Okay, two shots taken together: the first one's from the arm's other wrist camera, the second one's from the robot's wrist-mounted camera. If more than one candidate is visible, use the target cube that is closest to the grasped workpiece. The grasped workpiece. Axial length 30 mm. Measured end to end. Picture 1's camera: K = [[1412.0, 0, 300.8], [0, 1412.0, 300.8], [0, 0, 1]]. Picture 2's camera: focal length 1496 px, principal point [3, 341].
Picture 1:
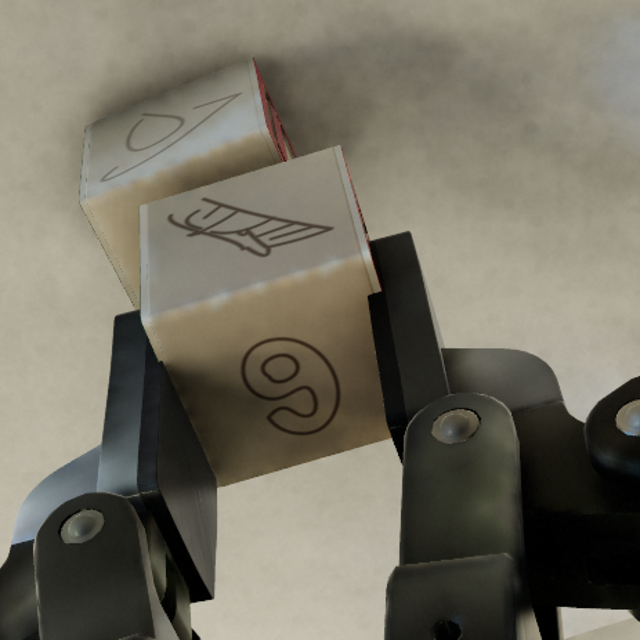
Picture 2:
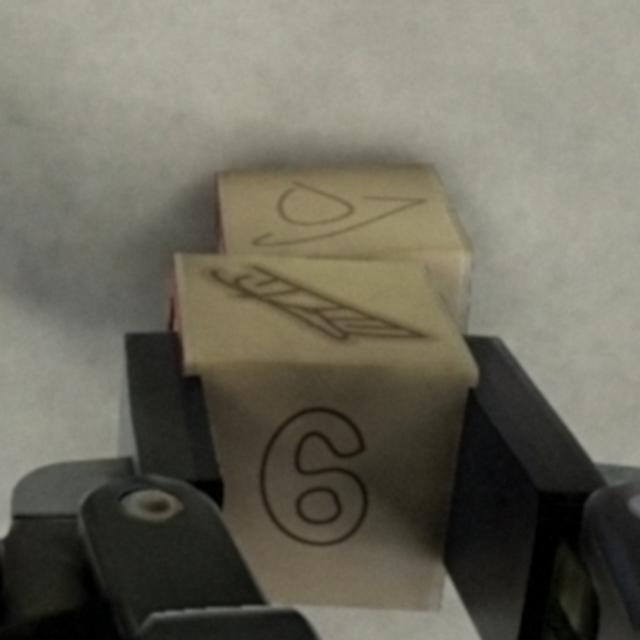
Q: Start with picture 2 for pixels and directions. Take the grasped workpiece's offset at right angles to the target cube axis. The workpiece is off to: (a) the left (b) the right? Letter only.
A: a
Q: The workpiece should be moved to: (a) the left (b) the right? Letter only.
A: b
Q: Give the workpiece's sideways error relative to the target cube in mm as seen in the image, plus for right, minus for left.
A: -7.2 mm
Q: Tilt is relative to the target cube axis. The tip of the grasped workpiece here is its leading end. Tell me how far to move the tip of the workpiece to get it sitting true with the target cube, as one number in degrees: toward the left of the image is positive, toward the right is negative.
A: -2°
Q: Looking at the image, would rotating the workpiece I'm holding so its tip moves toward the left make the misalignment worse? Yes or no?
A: Yes
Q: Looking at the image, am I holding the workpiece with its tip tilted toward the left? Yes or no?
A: Yes
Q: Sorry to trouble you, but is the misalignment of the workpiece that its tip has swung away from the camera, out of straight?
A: Yes
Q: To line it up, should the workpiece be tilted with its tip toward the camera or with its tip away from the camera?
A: Tilt it 3° with its tip toward the camera.
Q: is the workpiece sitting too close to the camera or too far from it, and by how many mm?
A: too close to the camera, 3.9 mm
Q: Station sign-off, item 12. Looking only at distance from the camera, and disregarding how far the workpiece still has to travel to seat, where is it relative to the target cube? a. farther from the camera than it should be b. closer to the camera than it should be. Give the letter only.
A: b
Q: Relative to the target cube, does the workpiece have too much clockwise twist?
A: Yes.
